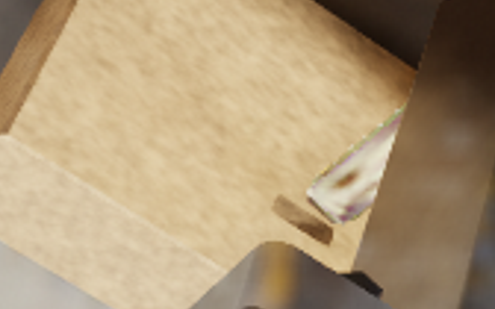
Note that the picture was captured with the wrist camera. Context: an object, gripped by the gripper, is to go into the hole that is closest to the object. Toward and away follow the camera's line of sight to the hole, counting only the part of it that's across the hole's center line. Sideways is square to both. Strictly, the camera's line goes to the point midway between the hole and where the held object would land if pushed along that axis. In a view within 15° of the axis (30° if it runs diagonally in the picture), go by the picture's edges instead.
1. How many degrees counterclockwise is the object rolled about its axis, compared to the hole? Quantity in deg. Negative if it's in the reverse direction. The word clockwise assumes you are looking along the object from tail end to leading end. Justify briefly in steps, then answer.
Across its leading end, its midline runs from [303, 194] to [338, 226]
Matched to the hole, that would run from [301, 197] to [340, 223]
So it's rolled about 13° clockwise
Answer: -13
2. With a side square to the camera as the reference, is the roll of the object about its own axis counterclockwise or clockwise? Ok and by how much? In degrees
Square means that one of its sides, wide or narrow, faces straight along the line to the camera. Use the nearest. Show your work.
Across its leading end, its midline runs from [303, 194] to [338, 226]
Square to the camera, that would run from [305, 191] to [336, 229]
So it's rolled about 11° counterclockwise
Answer: 11° counterclockwise
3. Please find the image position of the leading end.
[320, 210]
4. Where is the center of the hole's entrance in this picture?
[303, 220]
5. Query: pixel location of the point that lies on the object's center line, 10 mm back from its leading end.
[364, 174]
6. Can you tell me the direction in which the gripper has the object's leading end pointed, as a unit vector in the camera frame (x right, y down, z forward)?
[-0.53, 0.46, 0.71]
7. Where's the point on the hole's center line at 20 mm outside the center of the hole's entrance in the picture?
[393, 138]
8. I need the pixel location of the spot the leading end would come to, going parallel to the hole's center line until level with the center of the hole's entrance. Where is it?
[307, 223]
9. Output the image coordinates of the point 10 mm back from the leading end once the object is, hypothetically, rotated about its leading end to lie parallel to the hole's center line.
[365, 169]
